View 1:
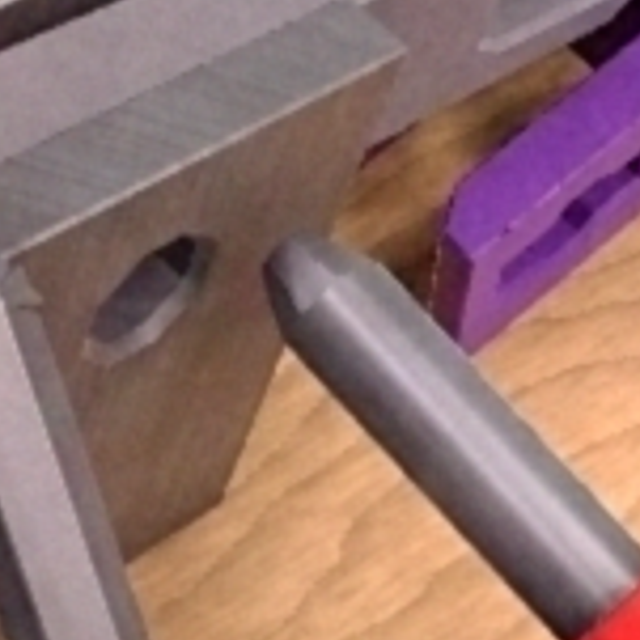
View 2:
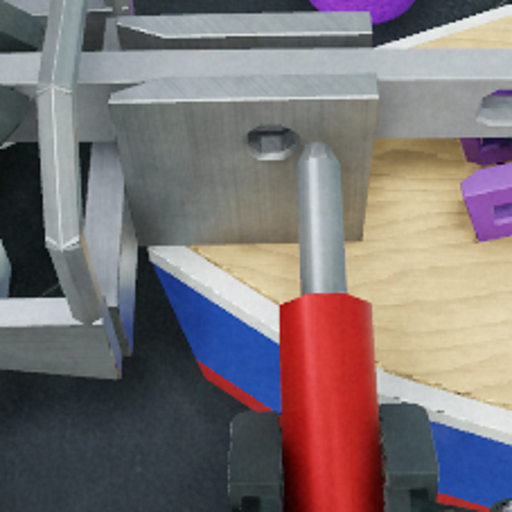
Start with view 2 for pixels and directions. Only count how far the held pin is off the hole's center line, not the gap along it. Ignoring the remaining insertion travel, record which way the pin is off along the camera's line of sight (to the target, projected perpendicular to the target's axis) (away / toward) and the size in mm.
Toward, 2.4 mm
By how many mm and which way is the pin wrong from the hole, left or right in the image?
8.6 mm right
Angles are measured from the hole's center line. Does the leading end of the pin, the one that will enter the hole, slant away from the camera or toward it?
toward
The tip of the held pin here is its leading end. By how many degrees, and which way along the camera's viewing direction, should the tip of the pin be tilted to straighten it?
6° away from the camera
